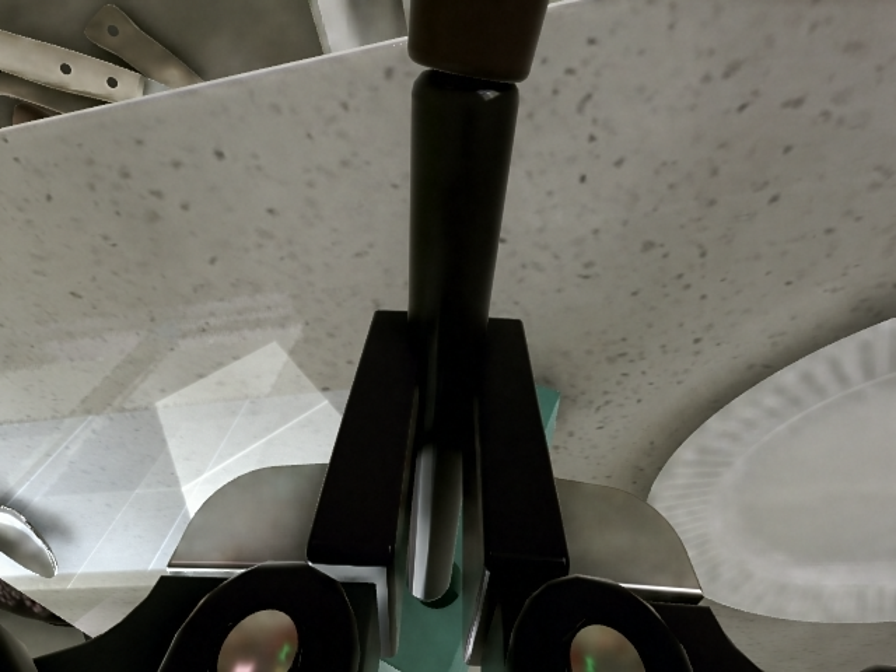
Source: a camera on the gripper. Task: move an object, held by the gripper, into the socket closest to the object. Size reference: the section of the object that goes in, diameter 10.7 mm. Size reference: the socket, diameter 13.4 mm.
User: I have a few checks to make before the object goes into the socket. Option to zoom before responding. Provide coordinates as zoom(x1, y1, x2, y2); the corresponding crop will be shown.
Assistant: zoom(320, 432, 560, 672)
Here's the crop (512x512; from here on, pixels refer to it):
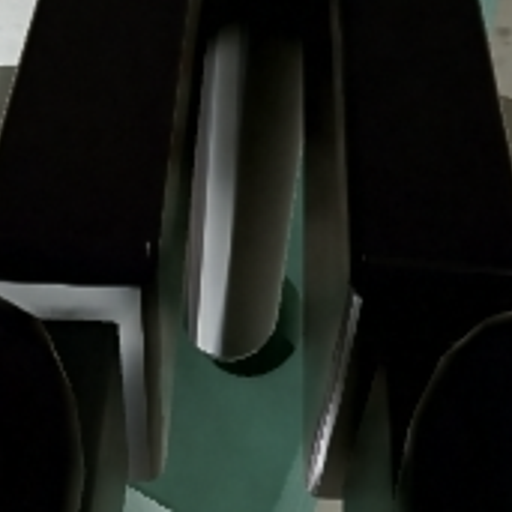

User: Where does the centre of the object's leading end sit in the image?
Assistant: (228,314)

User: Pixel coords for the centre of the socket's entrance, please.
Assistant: (249,317)

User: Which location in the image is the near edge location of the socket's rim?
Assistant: (253,376)

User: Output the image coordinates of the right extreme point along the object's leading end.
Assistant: (275,311)

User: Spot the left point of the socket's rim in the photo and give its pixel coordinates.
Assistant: (194,322)

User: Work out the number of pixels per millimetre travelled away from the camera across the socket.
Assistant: 8.5

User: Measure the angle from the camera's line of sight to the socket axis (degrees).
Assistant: 25.1 degrees

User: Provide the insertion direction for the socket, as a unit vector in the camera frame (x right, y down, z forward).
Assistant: [0.01, 0.81, 0.59]

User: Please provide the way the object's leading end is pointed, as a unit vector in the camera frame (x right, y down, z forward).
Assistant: [-0.06, 0.80, 0.60]

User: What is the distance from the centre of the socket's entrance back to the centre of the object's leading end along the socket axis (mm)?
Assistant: 14 mm

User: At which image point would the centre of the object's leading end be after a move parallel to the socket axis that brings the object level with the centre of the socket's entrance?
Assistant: (232,371)

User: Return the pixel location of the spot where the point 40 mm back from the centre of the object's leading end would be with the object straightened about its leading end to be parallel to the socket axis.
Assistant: (209,81)

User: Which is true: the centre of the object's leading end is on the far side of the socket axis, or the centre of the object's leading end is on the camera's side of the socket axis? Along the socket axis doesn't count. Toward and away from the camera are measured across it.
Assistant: Camera's side

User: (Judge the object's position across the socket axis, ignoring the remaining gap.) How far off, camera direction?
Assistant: 6 mm too close to the camera.

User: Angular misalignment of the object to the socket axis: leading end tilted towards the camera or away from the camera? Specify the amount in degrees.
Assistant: Away, 1.3 degrees

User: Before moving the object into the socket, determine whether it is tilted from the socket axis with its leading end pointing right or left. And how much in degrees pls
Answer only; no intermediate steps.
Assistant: Left, 4.1 degrees

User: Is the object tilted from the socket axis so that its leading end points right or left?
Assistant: Left
